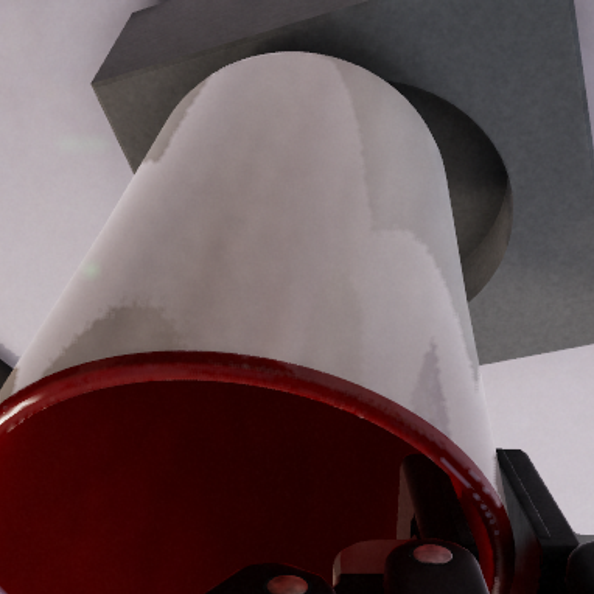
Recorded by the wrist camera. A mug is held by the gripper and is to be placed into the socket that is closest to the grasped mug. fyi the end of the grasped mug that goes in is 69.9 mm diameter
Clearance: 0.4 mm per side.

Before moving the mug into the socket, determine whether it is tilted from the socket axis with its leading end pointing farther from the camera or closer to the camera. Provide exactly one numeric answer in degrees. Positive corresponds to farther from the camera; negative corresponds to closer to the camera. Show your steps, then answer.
If it were straight, the mug would be seen about 30° from end-on
It's seen about 32° from end-on
Its tail end leans 32 - 30 = 2° farther from the camera, so its leading end points closer to the camera
Answer: -2

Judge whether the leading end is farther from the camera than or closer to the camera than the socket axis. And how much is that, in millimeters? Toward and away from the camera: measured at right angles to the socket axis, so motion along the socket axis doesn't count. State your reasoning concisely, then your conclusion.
Leading end at (300, 189), socket at (366, 221)
Gap along the axis ≈ 8.9 mm
Pushed straight in, it lands at (303, 170)
Its miss has a component of 41.7 px closer to the camera
Scale that way ≈ 3.73 px/mm
Offset = 41.7 / 3.73 = 11.2 mm
Answer: 11.2 mm closer

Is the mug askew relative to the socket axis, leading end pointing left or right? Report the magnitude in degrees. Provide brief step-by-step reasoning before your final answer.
Leading end at (300, 189)
50 mm back along its center line: (274, 329)
If it were straight, that would be at (275, 318)
The difference has a component of 0.3 px left
At about 5.15 px/mm, that's 0.3 / 5.15 = 0.1 mm
Its tail end leans asin(0.1 / 50) = 0° that way
Answer: 0 degrees

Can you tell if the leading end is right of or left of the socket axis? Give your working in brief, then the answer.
Leading end at (300, 189), socket at (366, 221)
Gap along the axis ≈ 8.9 mm
Pushed straight in, it lands at (303, 170)
Its miss has a component of 68.7 px left
Scale that way ≈ 4.15 px/mm
Offset = 68.7 / 4.15 = 16.6 mm
Answer: left

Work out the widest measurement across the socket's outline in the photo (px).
290

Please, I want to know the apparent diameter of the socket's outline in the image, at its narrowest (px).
256

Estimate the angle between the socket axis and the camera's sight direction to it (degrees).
31

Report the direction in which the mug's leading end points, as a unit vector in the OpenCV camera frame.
[0.09, -0.73, 0.68]
